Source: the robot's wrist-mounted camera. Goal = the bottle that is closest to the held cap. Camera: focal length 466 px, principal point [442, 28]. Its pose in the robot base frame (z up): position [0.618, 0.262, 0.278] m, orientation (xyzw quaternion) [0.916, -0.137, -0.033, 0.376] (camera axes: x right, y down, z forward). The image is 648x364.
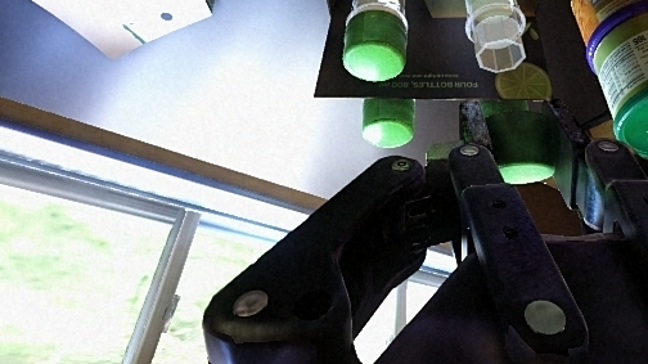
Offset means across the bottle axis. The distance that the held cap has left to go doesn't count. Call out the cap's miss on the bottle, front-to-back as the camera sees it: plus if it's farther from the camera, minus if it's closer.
-2 mm

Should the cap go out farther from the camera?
Yes

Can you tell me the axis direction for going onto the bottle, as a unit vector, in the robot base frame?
[0.00, 0.00, -1.00]

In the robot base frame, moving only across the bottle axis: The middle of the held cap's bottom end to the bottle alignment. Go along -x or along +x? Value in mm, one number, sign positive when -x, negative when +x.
0

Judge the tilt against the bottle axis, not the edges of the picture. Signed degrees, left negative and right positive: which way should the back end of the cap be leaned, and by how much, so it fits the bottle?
+3°

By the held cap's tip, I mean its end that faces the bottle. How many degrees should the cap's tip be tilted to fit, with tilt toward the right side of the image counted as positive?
-3°

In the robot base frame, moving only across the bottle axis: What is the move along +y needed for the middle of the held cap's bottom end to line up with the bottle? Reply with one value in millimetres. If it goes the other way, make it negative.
-2

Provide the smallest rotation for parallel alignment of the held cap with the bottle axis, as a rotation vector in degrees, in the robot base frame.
[-12, 4, 0]

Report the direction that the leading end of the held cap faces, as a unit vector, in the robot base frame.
[0.07, 0.20, -0.98]

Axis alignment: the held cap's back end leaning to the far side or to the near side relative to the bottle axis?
far side
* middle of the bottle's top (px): [500, 56]
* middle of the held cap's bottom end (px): [513, 124]
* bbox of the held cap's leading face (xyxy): [476, 110, 550, 137]
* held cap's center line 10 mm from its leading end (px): [516, 152]
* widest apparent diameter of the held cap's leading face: 74 px
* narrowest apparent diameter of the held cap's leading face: 27 px
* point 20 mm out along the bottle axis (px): [507, 95]
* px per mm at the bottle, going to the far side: 1.6
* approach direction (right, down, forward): [-0.04, -0.70, 0.71]
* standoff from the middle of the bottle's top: 35 mm
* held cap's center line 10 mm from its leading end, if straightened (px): [517, 149]
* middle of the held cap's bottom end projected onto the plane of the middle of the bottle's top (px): [500, 52]
